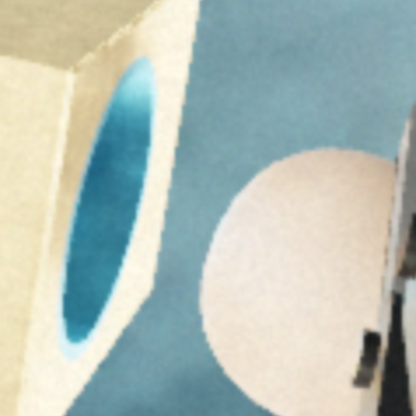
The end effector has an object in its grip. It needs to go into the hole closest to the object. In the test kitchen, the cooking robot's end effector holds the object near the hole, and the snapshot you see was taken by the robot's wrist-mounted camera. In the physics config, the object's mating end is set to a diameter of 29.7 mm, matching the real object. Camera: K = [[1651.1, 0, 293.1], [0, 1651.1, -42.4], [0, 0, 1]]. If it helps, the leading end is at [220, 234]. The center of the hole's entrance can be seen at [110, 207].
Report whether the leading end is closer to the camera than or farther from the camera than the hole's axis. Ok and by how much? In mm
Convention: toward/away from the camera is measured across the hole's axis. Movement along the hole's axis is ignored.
2.4 mm farther
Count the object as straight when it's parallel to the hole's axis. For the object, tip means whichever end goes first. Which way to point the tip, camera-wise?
Toward the camera.
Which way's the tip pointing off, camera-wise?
Away from the camera.
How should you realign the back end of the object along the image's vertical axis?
Tilt it up
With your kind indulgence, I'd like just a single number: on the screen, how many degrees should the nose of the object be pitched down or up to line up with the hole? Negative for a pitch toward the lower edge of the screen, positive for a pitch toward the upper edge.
-10°
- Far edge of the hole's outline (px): [137, 213]
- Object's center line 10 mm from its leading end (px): [302, 271]
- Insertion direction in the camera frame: [-0.97, -0.20, 0.14]
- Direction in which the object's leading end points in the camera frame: [-0.91, -0.36, 0.22]
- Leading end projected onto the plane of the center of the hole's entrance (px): [114, 209]
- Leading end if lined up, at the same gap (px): [217, 232]
